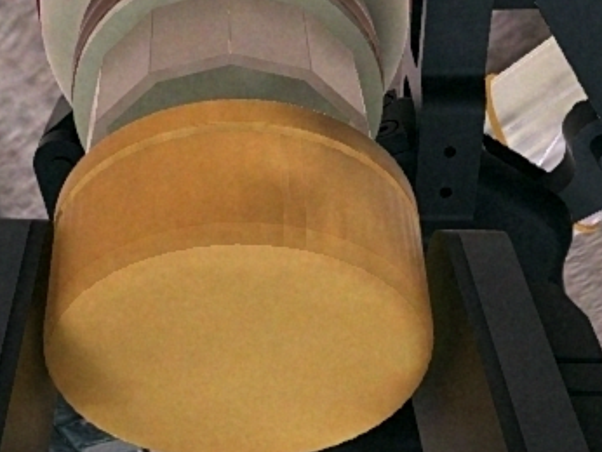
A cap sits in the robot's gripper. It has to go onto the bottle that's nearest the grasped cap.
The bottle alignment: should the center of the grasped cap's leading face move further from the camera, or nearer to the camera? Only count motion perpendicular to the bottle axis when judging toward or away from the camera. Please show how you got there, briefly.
Leading end at [236, 235], bottle at [230, 180]
Gap along the axis ≈ 7.7 mm
Pushed straight on, it lands at [234, 191]
Its miss has a component of 11.0 px further from the camera
Scale that way ≈ 6.74 px/mm
Offset = 11.0 / 6.74 = 1.6 mm
So: Nearer
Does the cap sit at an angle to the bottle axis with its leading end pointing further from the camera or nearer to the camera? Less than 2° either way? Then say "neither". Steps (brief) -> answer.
If it were straight, the cap would be seen about 42° from end-on
It's seen about 48° from end-on
Its tail end leans 48 - 42 = 6° further from the camera, so its leading end points nearer to the camera
So: Nearer
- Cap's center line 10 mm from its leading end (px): [237, 306]
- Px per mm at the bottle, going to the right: 8.7
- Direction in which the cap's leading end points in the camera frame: [-0.01, -0.76, 0.65]
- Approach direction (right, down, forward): [-0.02, -0.68, 0.73]
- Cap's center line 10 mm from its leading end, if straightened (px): [238, 299]
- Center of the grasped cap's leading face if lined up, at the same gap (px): [232, 224]
